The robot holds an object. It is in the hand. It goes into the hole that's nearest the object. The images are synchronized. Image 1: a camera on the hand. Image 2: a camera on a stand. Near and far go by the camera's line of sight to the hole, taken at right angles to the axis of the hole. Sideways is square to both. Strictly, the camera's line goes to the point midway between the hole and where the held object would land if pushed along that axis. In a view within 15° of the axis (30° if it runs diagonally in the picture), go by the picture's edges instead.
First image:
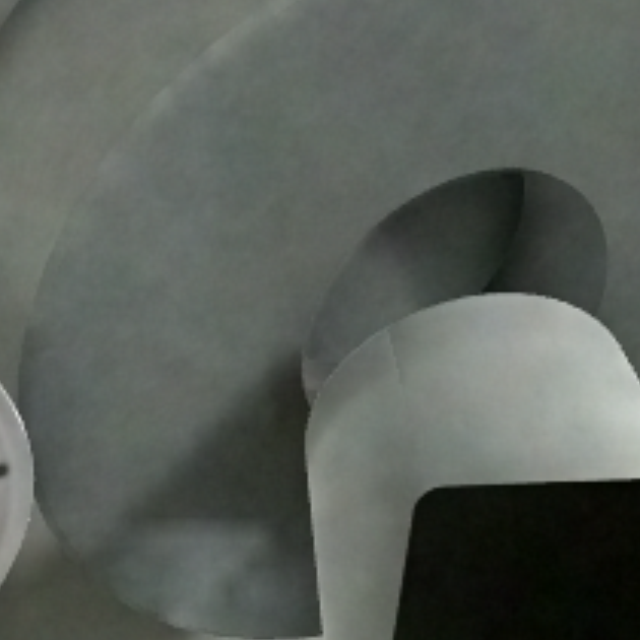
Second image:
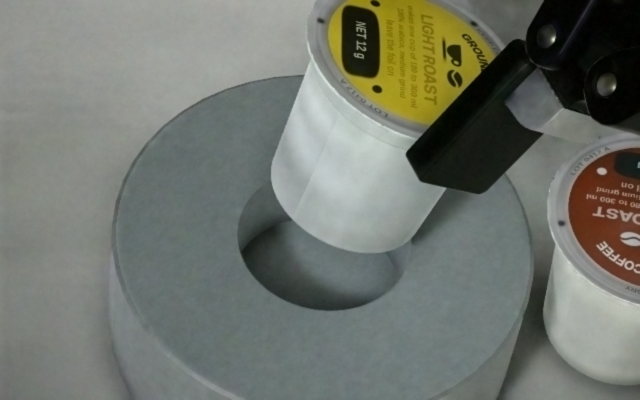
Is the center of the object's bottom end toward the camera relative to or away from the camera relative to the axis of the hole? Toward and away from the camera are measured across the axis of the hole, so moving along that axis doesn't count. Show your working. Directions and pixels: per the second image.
The second image: leading end at x=345, y=194, hole at x=324, y=237
The first image: leading end at x=470, y=411, hole at x=465, y=319
Let g be the gap along the axis, d the offset away from the second image's camera, and s the offset to the right in the second image
s ≈ 2.9 mm
In the second image it looks 10.7 mm out along the axis: 0.59 g + 0.81 d = 10.7
In the first image it looks -6.4 mm across the axis (right is positive): -0.78 d - 0.62 s = -6.4
Solving: g = 10.0 mm, d = 5.9 mm
So: Away
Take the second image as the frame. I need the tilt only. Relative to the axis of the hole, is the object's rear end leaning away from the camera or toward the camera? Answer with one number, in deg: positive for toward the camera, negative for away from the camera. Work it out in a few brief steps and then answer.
Leading end at x=345, y=194
30 mm back along its center line: x=391, y=105
If it were straight, that would be at x=359, y=113
The difference has a component of 17.4 px away from the camera
At about 3.5 px/mm, that's 17.4 / 3.5 = 5.0 mm
Its rear end leans asin(5.0 / 30) = 10° that way, so its leading end points toward the camera
So: -10
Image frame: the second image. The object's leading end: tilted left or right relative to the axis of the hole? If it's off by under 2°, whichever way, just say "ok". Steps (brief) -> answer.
Leading end at x=345, y=194
30 mm back along its center line: x=391, y=105
If it were straight, that would be at x=359, y=113
The difference has a component of 30.1 px right
At about 4.52 px/mm, that's 30.1 / 4.52 = 6.7 mm
Its rear end leans asin(6.7 / 30) = 13° that way, so its leading end points left
So: Left
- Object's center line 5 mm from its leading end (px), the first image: x=480, y=443
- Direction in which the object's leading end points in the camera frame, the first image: [-0.33, -0.61, 0.72]
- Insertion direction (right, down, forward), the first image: [-0.57, -0.49, 0.65]
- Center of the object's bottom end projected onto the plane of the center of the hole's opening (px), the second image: x=340, y=219
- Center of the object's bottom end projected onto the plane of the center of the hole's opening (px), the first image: x=429, y=361
